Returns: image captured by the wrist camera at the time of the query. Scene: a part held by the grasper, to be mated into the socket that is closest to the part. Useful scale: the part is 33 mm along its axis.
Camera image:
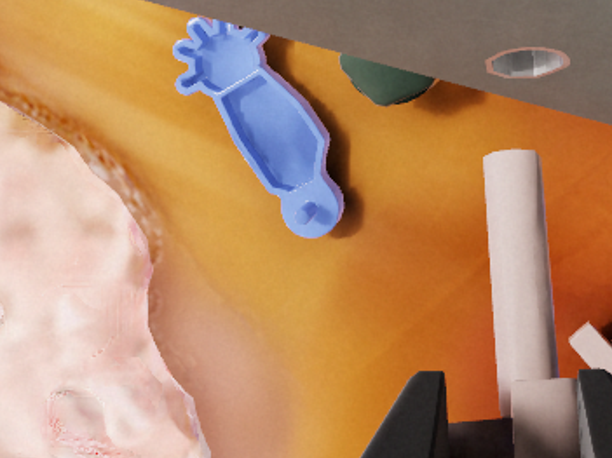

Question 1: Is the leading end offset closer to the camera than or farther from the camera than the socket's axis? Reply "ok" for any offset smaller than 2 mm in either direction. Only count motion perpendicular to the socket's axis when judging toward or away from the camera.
Farther

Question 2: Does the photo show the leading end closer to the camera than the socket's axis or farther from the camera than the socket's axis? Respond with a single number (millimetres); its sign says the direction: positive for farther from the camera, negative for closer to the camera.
3.5
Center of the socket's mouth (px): [526, 63]
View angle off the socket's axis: 69.0°
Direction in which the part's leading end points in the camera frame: [-0.06, -0.92, 0.39]
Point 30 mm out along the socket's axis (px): [546, 346]
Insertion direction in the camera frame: [-0.05, -0.92, 0.39]
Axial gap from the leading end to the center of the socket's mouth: 9.5 mm
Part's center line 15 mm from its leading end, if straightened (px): [520, 297]
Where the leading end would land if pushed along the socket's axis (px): [506, 76]
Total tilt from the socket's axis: 0.6°
